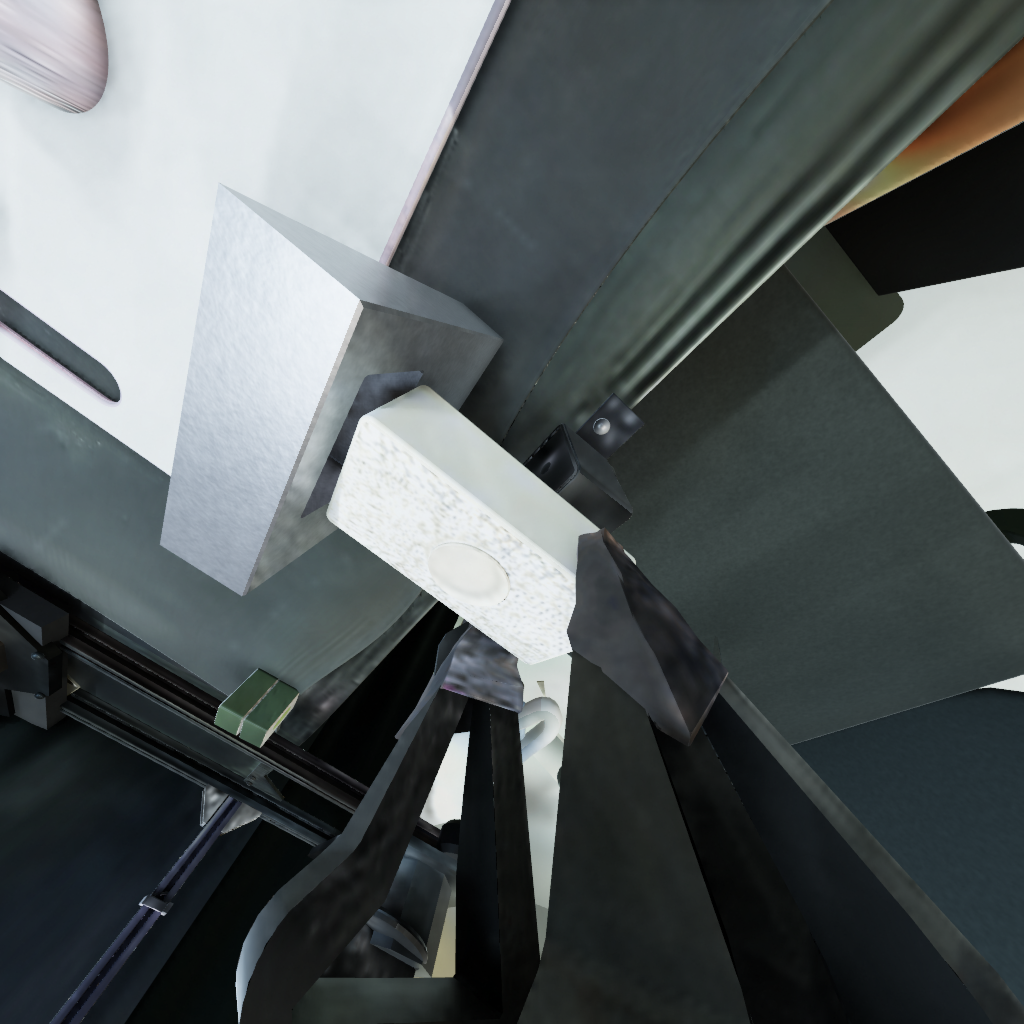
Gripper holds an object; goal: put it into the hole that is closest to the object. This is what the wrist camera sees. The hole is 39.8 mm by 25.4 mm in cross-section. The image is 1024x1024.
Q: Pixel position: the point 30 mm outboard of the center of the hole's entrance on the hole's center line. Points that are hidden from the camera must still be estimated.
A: [462, 517]
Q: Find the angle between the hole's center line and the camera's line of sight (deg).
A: 71.5
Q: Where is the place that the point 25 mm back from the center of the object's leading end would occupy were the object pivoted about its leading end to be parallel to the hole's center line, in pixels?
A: [456, 515]
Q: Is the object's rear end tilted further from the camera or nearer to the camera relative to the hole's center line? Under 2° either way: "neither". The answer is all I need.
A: neither
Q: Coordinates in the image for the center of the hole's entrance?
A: [364, 442]
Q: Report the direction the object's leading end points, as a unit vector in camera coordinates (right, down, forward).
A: [-0.77, -0.61, -0.17]
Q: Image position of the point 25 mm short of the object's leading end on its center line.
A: [455, 515]
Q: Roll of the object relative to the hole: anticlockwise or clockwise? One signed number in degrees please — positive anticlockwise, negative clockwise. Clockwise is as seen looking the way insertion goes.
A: +12.7
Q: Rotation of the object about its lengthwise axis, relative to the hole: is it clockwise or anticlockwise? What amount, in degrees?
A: 12.7° anticlockwise
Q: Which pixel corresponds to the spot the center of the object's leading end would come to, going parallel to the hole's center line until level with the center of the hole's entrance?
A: [358, 442]
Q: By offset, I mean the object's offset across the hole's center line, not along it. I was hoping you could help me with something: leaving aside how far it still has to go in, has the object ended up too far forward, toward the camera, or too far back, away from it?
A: forward
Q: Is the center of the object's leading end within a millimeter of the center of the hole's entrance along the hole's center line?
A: no
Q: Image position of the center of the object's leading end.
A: [370, 451]
